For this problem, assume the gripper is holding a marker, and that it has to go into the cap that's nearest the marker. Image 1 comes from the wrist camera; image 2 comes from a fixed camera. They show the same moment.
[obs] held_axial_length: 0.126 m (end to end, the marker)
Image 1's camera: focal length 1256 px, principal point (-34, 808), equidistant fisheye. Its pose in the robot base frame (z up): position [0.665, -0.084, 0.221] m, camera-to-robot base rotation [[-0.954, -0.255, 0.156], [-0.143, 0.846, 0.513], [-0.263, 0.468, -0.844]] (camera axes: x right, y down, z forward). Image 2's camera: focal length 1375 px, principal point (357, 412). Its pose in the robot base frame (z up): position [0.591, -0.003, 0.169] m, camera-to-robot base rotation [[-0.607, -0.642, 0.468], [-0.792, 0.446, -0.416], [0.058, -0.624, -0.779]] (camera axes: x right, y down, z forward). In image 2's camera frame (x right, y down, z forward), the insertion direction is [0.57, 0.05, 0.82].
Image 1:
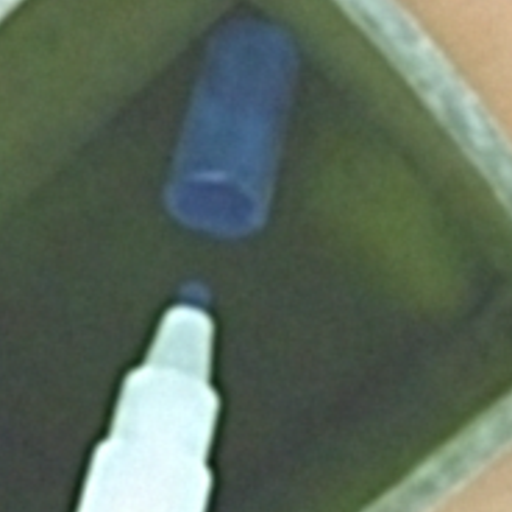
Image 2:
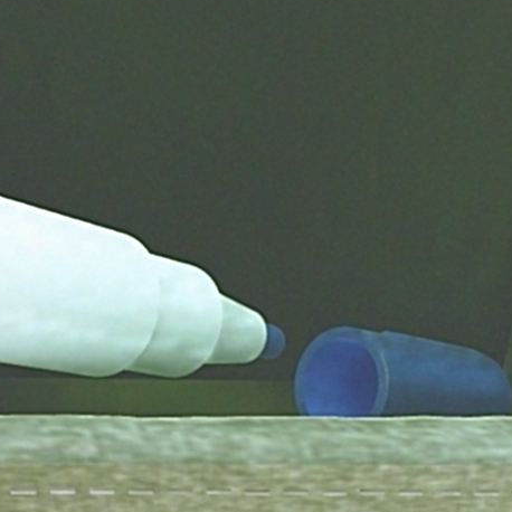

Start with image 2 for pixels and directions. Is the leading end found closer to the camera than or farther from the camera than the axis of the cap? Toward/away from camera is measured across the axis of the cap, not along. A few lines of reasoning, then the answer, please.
Image 2: leading end at (275, 343), cap at (339, 384)
Image 1: leading end at (196, 288), cap at (215, 206)
Let g be the gap along the axis, d the offset away from image 2's camera, and s the offset downward in image 2
s ≈ -4.0 mm
In image 2 it looks 8.1 mm out along the axis: 0.59 g + 0.81 d + 0.02 s = 8.1
In image 1 it looks 0.4 mm across the axis (right is positive): -0.79 d + 0.61 s = 0.4
Solving: g = 18.8 mm, d = -3.6 mm
So: Closer
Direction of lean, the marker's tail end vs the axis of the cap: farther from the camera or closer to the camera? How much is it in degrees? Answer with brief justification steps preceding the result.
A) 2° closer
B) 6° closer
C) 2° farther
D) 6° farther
If it were straight, the marker would be seen about 39° from end-on
It's seen about 37° from end-on
Its tail end leans 39 - 37 = 2° closer to the camera, so its leading end points farther from the camera
So: A
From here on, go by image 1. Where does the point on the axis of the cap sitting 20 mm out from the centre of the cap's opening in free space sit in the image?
(187, 315)
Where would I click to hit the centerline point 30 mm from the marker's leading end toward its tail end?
(150, 474)
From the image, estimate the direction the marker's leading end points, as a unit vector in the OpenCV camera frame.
[0.27, -0.94, 0.20]
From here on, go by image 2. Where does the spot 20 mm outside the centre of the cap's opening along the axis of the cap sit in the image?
(240, 372)
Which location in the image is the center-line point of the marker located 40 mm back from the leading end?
(24, 286)
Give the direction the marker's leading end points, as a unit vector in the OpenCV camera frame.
[0.53, 0.09, 0.84]
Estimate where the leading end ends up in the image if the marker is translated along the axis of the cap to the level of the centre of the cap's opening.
(366, 357)
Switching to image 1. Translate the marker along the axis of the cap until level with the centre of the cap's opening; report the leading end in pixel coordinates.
(223, 185)
